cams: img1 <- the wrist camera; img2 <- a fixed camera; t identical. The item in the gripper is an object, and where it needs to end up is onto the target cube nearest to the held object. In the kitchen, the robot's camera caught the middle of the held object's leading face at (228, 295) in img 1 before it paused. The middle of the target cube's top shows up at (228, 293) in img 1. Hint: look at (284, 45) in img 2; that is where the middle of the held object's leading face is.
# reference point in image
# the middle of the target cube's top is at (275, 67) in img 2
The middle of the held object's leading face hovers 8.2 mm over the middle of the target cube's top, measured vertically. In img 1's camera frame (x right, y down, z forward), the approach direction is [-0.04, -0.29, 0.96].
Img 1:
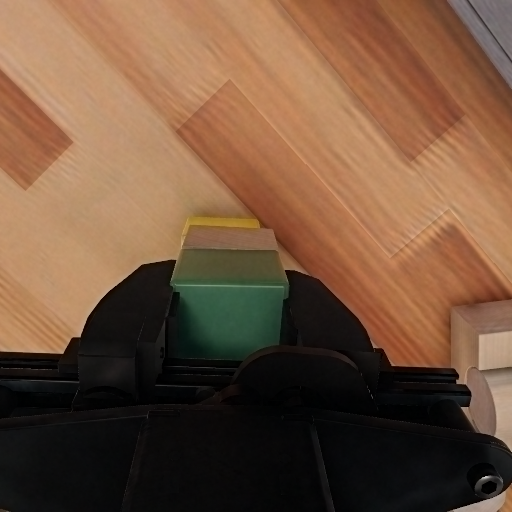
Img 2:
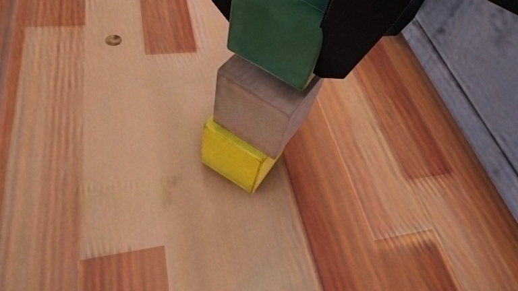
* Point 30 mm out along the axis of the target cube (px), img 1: (227, 334)
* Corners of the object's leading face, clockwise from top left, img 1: (179, 247), (279, 249), (275, 340), (180, 340)
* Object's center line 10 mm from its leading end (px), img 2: (291, 21)
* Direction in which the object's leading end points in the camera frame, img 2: [-0.16, 0.52, 0.84]
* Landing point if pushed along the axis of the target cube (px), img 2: (279, 63)
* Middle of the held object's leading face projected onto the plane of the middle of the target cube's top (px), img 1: (229, 286)
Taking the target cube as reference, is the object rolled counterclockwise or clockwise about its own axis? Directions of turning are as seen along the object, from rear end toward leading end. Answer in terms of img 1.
Counterclockwise
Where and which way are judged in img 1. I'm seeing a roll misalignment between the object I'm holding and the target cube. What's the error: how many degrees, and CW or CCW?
2° CCW
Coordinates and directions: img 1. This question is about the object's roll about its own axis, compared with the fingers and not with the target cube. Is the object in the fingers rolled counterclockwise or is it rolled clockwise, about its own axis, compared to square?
Counterclockwise
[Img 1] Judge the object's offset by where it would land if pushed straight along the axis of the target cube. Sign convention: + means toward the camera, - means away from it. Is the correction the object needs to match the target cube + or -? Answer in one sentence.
The correction is -.
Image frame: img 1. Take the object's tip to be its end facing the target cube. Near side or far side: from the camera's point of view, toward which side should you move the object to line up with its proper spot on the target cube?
Far side
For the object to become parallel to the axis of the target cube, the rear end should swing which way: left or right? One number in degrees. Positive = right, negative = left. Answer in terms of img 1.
-1
